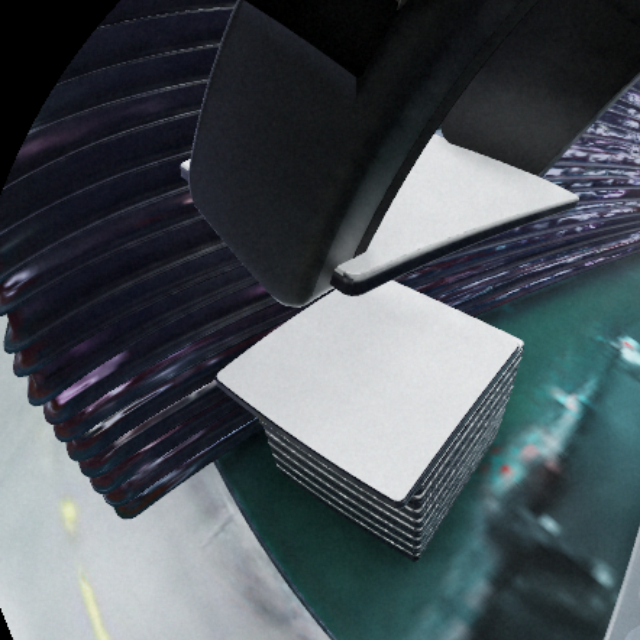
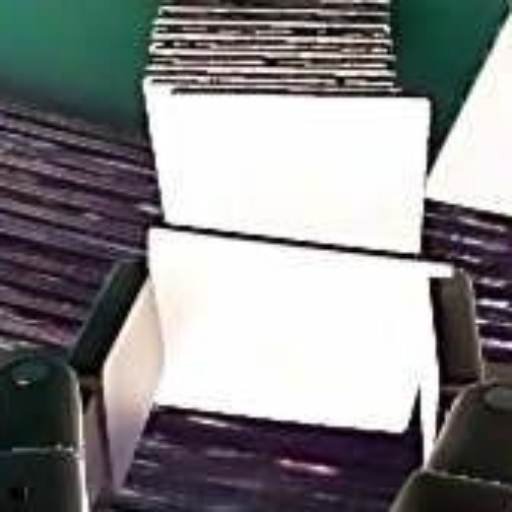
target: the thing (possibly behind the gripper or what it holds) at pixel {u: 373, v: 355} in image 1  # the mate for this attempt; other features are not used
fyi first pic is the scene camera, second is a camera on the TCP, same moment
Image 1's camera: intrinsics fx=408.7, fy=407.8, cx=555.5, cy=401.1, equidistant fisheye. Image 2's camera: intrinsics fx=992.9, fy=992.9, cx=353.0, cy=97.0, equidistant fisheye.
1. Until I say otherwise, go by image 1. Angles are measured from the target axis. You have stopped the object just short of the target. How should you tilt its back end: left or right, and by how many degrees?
Left, 2°
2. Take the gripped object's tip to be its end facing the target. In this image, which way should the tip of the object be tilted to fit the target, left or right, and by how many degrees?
Right, 2 degrees
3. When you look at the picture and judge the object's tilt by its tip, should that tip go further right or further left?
The tip should go further right.
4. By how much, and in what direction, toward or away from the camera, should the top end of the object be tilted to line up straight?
2° away from the camera
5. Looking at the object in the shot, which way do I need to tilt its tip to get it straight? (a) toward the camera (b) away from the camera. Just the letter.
a
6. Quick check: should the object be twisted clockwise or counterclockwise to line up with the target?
counterclockwise
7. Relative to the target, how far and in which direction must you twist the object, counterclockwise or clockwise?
Twist it 8° counterclockwise.
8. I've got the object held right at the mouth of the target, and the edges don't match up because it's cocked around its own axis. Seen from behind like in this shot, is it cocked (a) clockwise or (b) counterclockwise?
a
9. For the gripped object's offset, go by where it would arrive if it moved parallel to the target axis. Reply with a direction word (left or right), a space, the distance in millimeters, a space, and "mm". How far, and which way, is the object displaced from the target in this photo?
left 1 mm
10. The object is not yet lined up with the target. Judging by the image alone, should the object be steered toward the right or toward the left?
Toward the right
